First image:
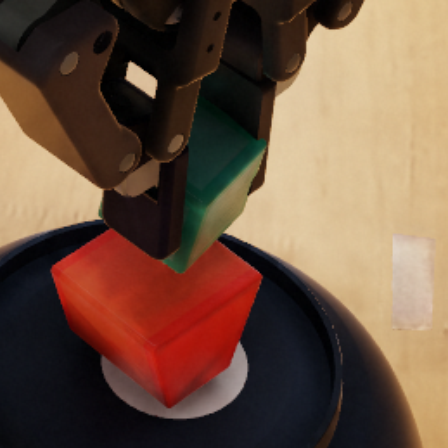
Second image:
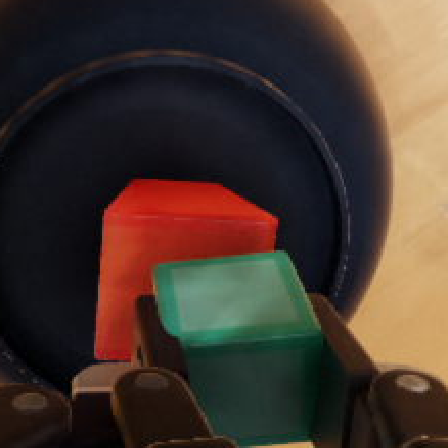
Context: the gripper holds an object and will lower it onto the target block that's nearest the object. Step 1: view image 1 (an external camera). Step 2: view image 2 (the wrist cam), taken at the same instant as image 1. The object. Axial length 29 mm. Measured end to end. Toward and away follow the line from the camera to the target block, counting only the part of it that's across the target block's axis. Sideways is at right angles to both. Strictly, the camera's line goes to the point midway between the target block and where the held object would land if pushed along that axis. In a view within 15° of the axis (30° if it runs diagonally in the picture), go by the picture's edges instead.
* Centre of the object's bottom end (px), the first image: [170, 214]
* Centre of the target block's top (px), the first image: [157, 269]
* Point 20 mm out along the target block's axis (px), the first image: [163, 214]
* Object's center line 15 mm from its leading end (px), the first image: [181, 178]
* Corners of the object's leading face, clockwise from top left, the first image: [94, 216], [160, 152], [245, 212], [180, 277]
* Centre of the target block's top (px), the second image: [184, 292]
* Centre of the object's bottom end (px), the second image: [221, 308]
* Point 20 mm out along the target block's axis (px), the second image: [198, 329]
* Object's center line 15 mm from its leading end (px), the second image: [232, 350]
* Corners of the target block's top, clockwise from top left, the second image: [105, 209], [279, 218], [257, 367], [94, 361]
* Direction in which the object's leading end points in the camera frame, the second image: [-0.05, -0.52, 0.85]
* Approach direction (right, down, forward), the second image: [-0.07, -0.36, 0.93]
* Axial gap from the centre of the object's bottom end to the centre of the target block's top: 15 mm
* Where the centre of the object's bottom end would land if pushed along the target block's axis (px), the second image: [209, 283]
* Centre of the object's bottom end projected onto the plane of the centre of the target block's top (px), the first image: [166, 253]
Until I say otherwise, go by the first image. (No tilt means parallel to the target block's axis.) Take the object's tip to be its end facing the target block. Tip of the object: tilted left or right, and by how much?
Left by 7°
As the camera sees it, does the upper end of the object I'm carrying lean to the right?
Yes
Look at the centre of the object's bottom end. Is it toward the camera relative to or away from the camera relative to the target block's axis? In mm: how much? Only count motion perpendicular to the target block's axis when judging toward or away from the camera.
6 mm away
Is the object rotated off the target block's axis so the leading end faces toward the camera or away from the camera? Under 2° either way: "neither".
Away
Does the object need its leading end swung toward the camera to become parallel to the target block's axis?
Yes
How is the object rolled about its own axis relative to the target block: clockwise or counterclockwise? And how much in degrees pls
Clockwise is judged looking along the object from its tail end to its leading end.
10° counterclockwise
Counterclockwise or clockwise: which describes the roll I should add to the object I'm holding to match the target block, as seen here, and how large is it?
Clockwise, 10°.
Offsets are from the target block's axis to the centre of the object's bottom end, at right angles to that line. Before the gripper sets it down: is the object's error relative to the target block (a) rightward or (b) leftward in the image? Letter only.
a
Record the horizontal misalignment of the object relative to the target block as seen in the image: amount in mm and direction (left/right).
2 mm right
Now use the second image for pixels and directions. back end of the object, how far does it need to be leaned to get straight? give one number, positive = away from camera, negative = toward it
-9°
